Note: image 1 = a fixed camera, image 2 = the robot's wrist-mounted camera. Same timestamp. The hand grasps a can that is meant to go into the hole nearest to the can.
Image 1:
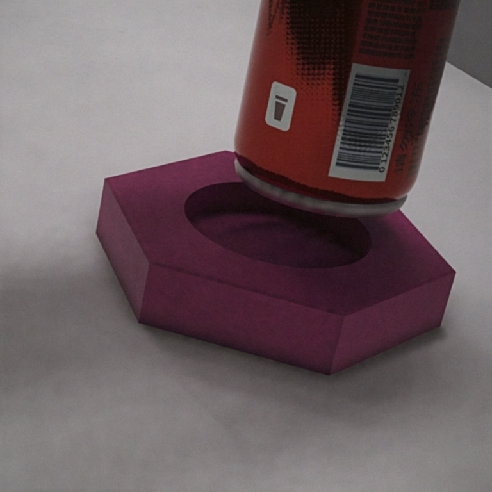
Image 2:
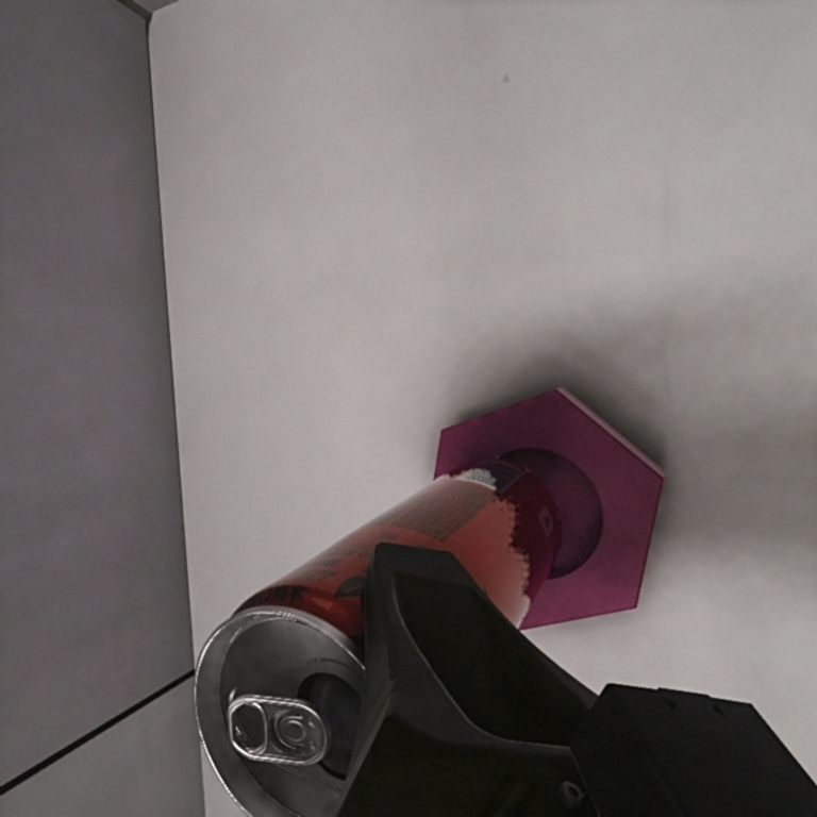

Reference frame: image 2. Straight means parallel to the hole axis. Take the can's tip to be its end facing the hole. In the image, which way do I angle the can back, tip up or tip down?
Tip down
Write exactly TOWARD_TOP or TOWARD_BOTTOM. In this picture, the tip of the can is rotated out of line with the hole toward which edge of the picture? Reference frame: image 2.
TOWARD_TOP
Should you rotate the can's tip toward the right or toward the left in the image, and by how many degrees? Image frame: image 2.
Toward the left, 2°
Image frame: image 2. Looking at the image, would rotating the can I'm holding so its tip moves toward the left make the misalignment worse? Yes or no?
No
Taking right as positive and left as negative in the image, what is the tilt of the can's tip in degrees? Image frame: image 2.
2°
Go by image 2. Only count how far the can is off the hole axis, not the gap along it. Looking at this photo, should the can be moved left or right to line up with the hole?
It should be moved right.
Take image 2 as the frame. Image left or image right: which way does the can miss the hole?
Image left
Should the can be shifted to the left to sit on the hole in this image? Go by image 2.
No
